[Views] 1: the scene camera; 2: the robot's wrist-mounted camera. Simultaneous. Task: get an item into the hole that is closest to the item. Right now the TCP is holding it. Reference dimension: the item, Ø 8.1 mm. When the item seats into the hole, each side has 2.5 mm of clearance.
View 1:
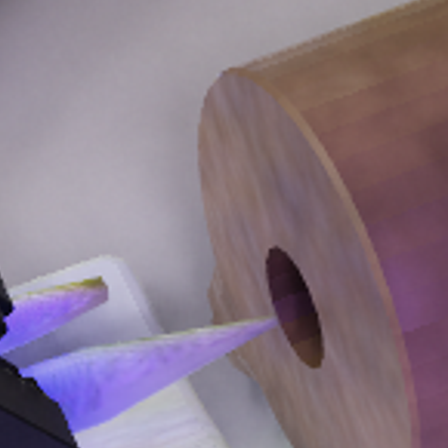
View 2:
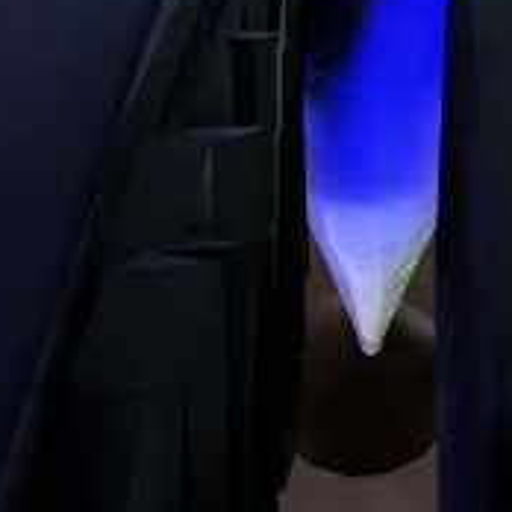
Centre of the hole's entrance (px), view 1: [294, 308]
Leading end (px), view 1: [275, 320]
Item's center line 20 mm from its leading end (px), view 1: [93, 385]
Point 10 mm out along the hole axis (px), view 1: [202, 342]
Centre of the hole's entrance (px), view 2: [359, 381]
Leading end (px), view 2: [370, 346]
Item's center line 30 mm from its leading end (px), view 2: [373, 100]
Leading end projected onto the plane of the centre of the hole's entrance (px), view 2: [370, 357]
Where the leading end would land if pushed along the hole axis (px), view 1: [290, 314]
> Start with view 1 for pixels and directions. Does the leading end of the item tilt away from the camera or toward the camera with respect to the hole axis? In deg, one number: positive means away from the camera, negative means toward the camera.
0
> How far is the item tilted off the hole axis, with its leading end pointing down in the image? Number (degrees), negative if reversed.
1
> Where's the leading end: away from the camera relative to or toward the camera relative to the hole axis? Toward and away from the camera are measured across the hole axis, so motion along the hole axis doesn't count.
Away
